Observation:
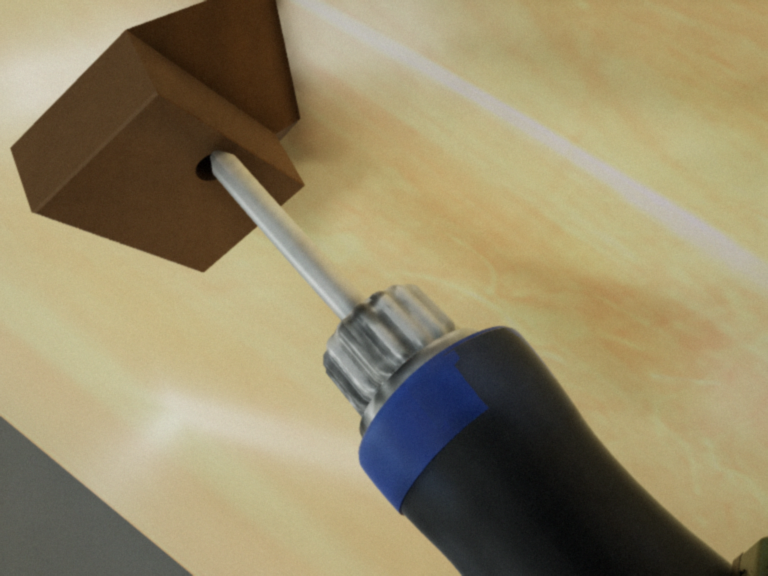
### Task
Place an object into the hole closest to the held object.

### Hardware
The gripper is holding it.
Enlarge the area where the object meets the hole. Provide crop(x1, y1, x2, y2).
crop(160, 80, 340, 260)
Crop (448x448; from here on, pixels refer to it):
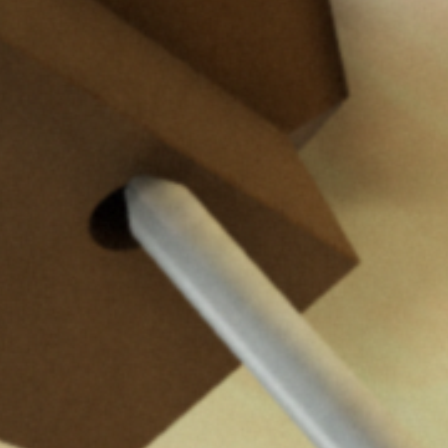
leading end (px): [140, 187]
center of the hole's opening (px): [133, 216]
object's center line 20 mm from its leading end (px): [253, 324]
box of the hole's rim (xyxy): [88, 181, 178, 250]
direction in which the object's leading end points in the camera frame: [-0.60, -0.67, 0.44]
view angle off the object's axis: 46.9°
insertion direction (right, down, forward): [-0.46, -0.77, 0.44]
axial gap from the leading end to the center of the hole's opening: 1 mm
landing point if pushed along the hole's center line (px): [136, 181]
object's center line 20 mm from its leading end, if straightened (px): [223, 348]
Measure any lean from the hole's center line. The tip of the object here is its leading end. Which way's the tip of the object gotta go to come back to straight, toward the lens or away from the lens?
Toward
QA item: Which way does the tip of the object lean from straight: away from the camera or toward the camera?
The tip leans 2.4° away from the camera.
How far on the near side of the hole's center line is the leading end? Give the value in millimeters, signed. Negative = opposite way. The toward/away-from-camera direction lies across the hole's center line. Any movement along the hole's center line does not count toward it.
4
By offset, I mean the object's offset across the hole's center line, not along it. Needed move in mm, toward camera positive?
-4 mm
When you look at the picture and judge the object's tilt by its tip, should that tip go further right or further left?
The tip should go further right.
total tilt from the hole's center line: 9.7°
